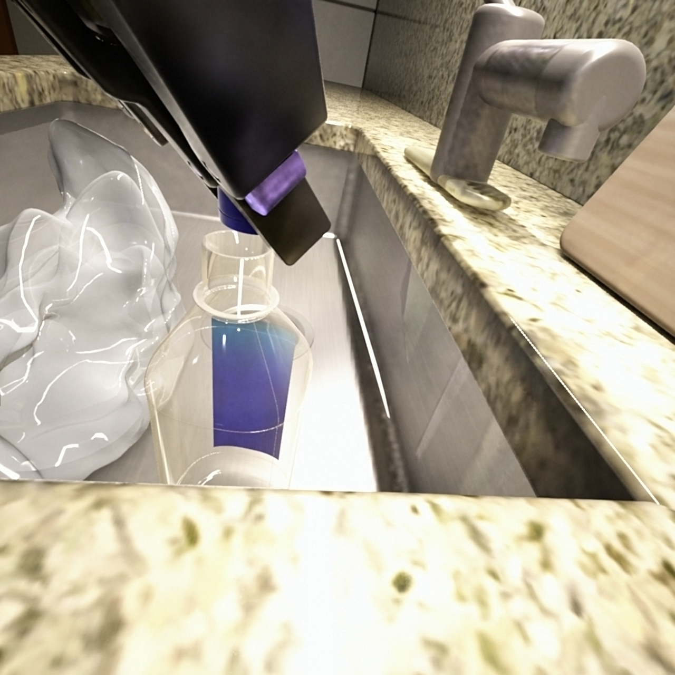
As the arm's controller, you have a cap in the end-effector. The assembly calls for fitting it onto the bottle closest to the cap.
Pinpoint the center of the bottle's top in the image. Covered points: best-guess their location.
[238, 243]

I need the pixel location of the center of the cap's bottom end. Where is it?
[262, 217]

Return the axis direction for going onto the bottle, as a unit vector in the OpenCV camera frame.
[-0.17, 0.80, 0.57]

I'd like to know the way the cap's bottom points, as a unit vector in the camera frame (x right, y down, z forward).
[-0.10, 0.77, 0.63]

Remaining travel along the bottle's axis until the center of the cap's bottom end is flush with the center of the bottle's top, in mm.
7.9 mm

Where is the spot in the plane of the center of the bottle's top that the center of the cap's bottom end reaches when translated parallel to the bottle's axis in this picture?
[261, 238]

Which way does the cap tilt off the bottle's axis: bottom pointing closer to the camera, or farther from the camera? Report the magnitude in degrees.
3° farther

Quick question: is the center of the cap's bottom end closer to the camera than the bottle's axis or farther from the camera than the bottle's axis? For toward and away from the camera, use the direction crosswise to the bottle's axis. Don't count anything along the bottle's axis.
farther

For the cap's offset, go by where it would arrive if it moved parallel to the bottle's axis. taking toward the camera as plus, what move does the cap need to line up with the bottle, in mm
+6.8 mm

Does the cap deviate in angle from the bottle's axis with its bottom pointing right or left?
right

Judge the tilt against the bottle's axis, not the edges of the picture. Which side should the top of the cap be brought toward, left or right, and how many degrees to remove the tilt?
Right, 5°
